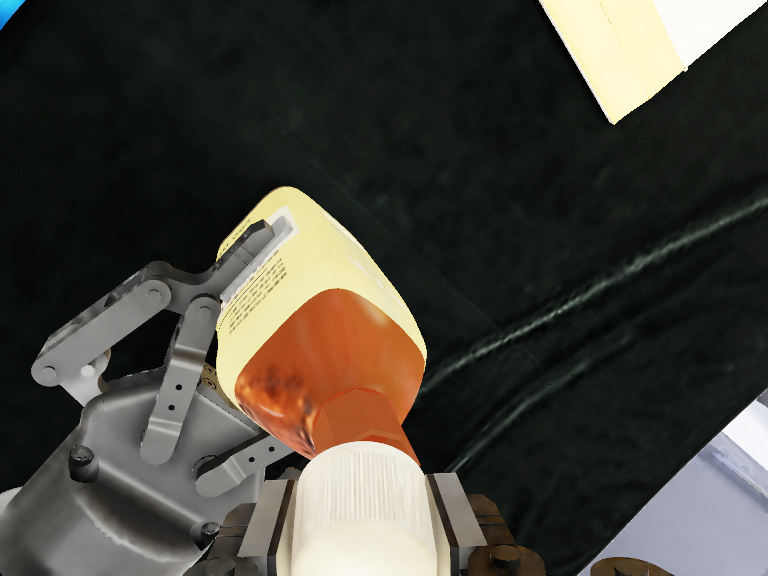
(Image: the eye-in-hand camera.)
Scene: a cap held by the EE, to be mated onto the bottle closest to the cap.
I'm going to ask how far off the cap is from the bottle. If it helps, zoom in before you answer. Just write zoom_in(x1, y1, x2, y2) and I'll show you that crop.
zoom_in(220, 316, 480, 576)
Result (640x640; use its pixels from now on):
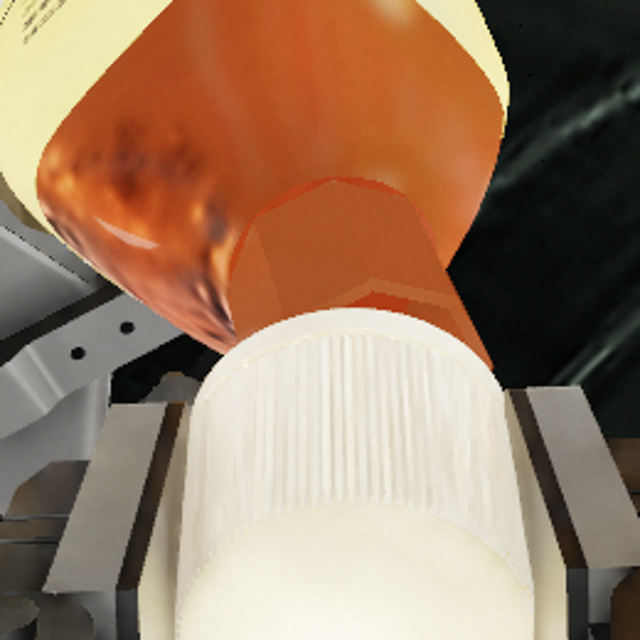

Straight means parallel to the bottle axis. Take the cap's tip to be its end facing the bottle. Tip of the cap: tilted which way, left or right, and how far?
12° to the right

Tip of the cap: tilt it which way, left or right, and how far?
12° to the left

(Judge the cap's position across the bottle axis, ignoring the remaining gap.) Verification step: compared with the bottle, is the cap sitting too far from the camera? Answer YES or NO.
NO

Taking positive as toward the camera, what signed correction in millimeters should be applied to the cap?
-2 mm

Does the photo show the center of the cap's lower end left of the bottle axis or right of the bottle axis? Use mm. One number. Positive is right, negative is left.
-4

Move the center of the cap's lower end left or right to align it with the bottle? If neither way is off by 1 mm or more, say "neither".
right
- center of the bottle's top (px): (376, 385)
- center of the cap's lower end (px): (352, 435)
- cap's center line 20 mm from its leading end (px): (357, 596)
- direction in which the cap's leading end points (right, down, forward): [-0.05, -0.39, 0.92]
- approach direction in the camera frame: [-0.24, -0.32, 0.92]

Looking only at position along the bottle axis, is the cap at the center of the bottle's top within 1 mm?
no
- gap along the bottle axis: 9 mm
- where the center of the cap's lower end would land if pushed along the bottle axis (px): (334, 384)
